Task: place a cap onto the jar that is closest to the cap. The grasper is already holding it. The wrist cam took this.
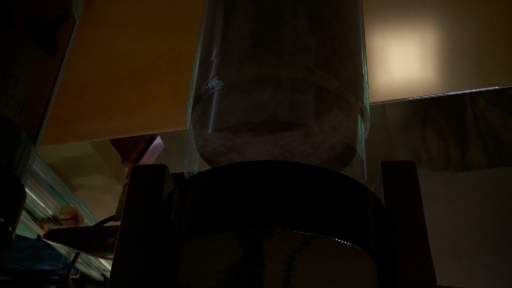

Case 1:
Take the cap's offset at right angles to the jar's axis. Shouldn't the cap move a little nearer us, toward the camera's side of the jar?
No
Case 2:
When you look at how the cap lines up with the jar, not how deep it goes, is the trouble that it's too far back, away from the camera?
No
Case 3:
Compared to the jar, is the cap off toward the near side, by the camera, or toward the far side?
Toward the near side, 2.1 mm.
